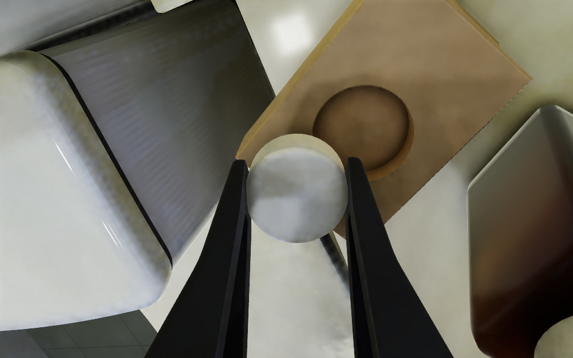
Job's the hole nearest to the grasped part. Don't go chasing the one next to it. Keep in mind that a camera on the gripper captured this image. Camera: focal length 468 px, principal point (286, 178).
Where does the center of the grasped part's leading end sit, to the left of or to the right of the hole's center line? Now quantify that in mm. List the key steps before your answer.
Leading end at (296, 180), hole at (362, 135)
Gap along the axis ≈ 16.5 mm
Pushed straight in, it lands at (298, 161)
Its miss has a component of 66.5 px to the left
Scale that way ≈ 2.93 px/mm
Offset = 66.5 / 2.93 = 22.7 mm
Answer: left, 22.7 mm
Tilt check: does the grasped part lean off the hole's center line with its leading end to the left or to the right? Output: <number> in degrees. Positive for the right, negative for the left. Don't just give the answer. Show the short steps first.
Leading end at (296, 180)
10 mm back along its center line: (296, 191)
If it were straight, that would be at (295, 194)
The difference has a component of 0.9 px to the right
At about 3.36 px/mm, that's 0.9 / 3.36 = 0.3 mm
Its tail end leans asin(0.3 / 10) = 2° that way, so its leading end points to the left
Answer: -2
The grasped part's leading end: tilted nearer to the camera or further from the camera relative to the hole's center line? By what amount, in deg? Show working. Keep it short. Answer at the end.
If it were straight, the grasped part would be seen about 23° from end-on
It's seen about 19° from end-on
Its tail end leans 23 - 19 = 4° nearer to the camera, so its leading end points further from the camera
Answer: further, 4 degrees
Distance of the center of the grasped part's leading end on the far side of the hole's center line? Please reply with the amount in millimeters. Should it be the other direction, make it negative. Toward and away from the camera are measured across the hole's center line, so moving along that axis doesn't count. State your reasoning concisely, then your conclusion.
Leading end at (296, 180), hole at (362, 135)
Gap along the axis ≈ 16.5 mm
Pushed straight in, it lands at (298, 161)
Its miss has a component of 19.5 px further from the camera
Scale that way ≈ 2.75 px/mm
Offset = 19.5 / 2.75 = 7.1 mm
Answer: 7.1
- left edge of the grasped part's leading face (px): (249, 185)
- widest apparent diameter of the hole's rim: 103 px
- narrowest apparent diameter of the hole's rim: 96 px
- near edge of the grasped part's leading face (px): (290, 133)
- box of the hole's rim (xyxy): [312, 85, 414, 181]
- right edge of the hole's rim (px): (414, 129)
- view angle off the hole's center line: 19 degrees
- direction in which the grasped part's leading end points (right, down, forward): [0.04, -0.31, 0.95]
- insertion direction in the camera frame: [0.05, -0.39, 0.92]
